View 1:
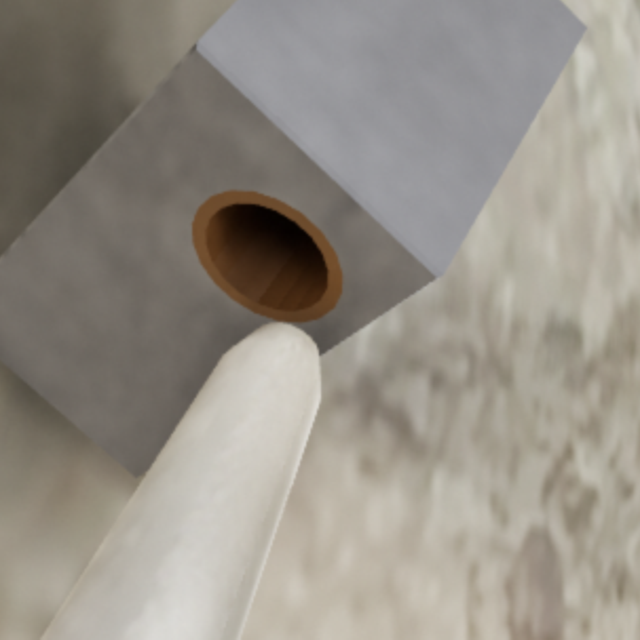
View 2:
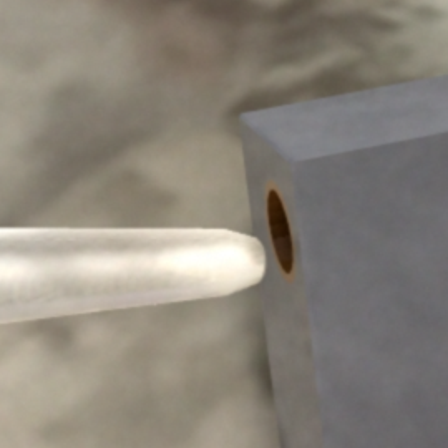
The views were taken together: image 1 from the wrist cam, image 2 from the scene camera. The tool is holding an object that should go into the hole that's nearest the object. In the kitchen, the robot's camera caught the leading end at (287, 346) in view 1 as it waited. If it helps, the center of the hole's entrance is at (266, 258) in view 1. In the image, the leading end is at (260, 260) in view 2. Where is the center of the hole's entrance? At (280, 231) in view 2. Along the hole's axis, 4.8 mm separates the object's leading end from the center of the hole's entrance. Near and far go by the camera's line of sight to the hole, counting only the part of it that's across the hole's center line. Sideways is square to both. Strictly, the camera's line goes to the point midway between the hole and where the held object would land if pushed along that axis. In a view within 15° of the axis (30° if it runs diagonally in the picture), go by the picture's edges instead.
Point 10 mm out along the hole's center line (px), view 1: (213, 330)
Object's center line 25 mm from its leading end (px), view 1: (187, 552)
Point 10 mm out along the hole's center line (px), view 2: (212, 245)
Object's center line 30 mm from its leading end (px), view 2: (48, 271)
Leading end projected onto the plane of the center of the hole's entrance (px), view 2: (293, 253)
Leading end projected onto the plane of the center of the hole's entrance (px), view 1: (310, 312)
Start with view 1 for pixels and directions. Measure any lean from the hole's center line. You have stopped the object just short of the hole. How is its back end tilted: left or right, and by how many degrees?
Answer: Right, 5°
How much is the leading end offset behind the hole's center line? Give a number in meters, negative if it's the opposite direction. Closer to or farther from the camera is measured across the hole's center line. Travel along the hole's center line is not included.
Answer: +0.0026
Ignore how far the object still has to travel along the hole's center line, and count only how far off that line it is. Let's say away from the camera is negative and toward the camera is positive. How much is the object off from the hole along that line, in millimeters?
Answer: -2.6 mm
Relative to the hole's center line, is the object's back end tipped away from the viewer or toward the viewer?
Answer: Toward
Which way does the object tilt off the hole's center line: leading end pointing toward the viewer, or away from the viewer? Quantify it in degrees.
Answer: Away, 9°
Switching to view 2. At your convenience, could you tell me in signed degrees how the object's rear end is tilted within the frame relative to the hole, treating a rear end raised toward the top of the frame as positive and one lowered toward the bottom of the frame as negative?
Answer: +8°
